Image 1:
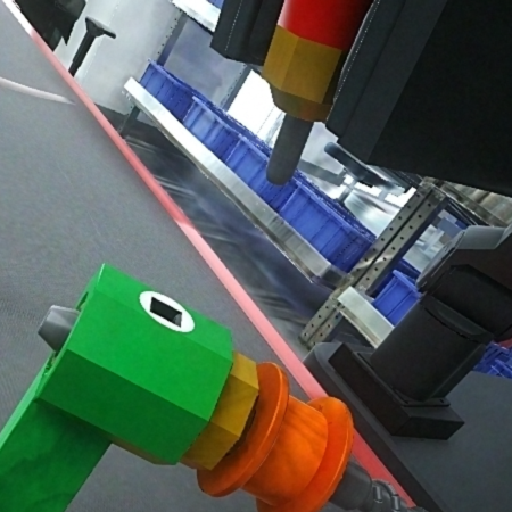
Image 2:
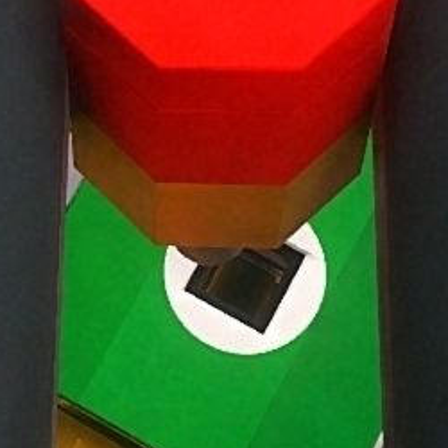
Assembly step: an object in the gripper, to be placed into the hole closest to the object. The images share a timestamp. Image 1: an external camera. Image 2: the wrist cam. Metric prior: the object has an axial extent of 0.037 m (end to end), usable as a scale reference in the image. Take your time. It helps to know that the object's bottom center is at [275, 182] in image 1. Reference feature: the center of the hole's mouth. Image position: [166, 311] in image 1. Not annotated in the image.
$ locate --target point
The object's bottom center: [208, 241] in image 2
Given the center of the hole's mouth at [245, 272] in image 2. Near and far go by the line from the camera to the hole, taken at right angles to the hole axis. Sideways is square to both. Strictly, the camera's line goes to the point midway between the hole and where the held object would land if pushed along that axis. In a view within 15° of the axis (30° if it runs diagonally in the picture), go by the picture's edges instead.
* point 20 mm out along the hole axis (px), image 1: [218, 232]
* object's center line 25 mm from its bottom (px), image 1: [330, 36]
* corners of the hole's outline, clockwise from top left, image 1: [154, 296], [181, 311], [180, 326], [151, 310]
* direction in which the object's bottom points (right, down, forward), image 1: [-0.18, 0.78, 0.61]
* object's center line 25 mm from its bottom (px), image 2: [221, 48]
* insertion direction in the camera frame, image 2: [0.08, 0.24, 0.97]
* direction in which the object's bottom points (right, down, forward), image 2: [0.05, 0.52, 0.85]
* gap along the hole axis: 33.7 mm
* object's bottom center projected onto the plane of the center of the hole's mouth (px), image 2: [202, 293]
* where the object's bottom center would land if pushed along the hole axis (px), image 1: [179, 323]
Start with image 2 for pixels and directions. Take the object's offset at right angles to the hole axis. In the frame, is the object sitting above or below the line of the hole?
Below
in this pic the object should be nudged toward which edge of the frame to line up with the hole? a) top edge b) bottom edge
a
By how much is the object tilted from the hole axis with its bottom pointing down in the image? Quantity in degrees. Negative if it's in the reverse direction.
17
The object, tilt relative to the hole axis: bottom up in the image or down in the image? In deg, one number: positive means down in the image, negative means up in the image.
17
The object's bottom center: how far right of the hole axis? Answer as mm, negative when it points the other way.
-3.5
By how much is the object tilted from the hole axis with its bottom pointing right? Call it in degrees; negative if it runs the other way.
-1
